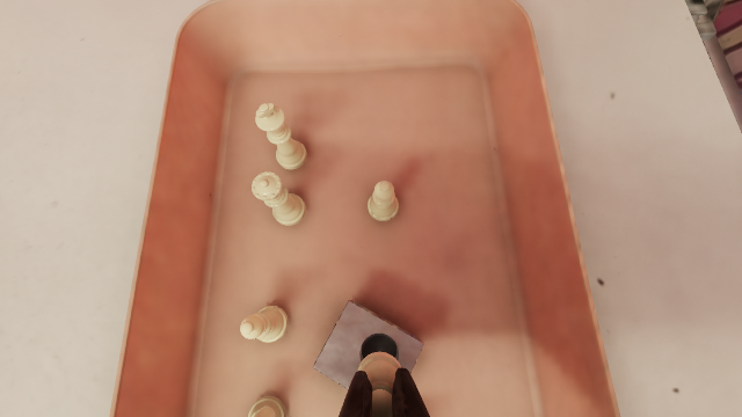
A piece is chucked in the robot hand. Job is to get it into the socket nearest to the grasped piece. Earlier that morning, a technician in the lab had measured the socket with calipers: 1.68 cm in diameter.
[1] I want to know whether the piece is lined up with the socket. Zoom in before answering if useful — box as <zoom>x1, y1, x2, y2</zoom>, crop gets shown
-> <zoom>310, 277, 450, 417</zoom>
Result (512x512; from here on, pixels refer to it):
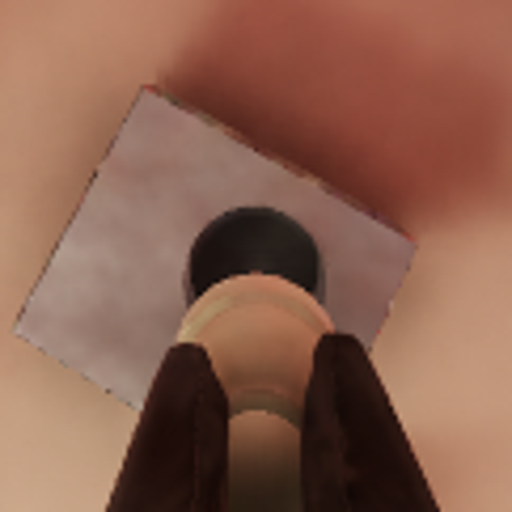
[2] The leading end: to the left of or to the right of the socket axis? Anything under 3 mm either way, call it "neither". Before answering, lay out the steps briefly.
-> Leading end at (257, 356), socket at (254, 282)
Gap along the axis ≈ 31.1 mm
Pushed straight in, it lands at (254, 297)
Its miss has a component of 0.2 px to the right
Scale that way ≈ 8.48 px/mm
Offset = 0.2 / 8.48 = 0.0 mm
Answer: neither
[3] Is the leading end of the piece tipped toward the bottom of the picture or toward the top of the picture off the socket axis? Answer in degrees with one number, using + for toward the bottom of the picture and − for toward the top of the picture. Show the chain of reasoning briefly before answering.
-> Leading end at (257, 356)
20 mm back along its center line: (257, 484)
If it were straight, that would be at (259, 416)
The difference has a component of 70.2 px toward the bottom of the picture
At about 15.26 px/mm, that's 70.2 / 15.26 = 4.6 mm
Its rear end leans asin(4.6 / 20) = 13° that way, so its leading end points toward the top of the picture
Answer: -13
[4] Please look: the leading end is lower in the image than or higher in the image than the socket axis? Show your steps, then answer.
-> Leading end at (257, 356), socket at (254, 282)
Gap along the axis ≈ 31.1 mm
Pushed straight in, it lands at (254, 297)
Its miss has a component of 14.8 px toward the bottom of the picture
Scale that way ≈ 9.28 px/mm
Offset = 14.8 / 9.28 = 1.6 mm
Answer: lower
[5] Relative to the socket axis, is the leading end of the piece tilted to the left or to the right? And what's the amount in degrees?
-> right, 1 deg
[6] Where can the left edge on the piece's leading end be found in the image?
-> (174, 355)
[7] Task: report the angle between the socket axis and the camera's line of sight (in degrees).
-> 8 deg
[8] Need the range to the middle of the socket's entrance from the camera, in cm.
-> 14.8 cm
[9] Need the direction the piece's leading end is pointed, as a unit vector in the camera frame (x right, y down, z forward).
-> [0.03, 0.06, 1.00]
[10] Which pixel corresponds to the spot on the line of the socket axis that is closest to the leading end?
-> (256, 337)
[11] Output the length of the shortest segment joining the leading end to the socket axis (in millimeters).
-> 1.6 mm
